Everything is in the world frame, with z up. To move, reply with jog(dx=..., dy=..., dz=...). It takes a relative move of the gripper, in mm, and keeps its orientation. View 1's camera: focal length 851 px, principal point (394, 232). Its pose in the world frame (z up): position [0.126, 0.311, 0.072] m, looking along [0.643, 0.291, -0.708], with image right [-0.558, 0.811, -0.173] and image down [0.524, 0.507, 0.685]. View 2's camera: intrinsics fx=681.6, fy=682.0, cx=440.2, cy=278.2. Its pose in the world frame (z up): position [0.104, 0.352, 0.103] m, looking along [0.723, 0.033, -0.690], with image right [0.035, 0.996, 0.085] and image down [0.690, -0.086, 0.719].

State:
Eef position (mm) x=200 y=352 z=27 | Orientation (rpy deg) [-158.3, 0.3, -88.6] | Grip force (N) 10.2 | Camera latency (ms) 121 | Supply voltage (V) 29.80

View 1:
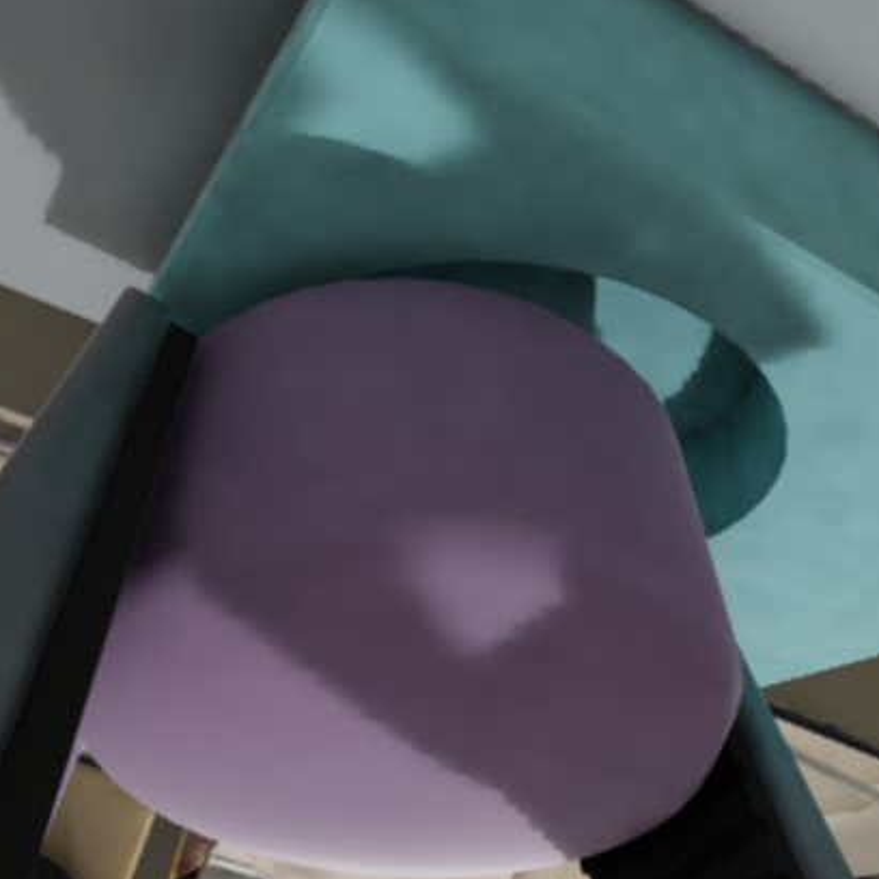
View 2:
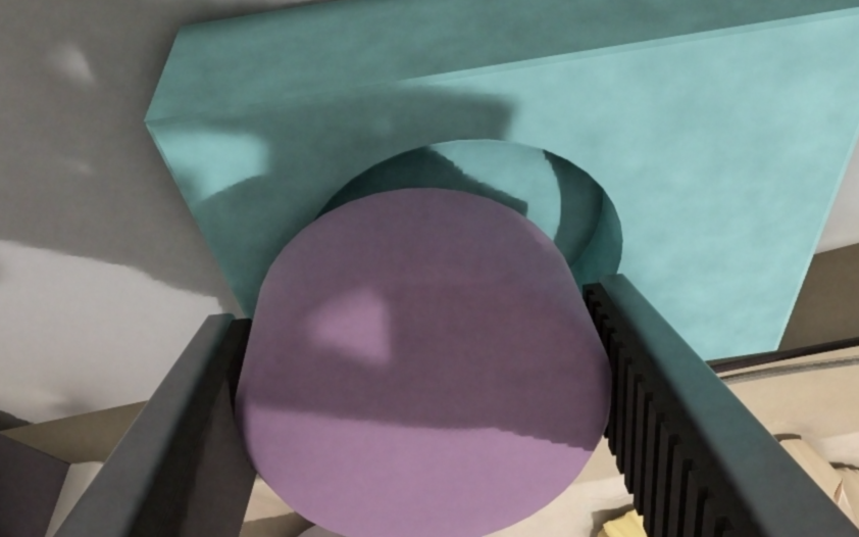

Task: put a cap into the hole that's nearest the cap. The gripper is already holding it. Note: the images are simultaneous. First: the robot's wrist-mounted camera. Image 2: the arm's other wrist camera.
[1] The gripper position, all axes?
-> x=200 y=352 z=27

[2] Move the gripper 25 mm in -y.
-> jog(dx=0, dy=-25, dz=0)
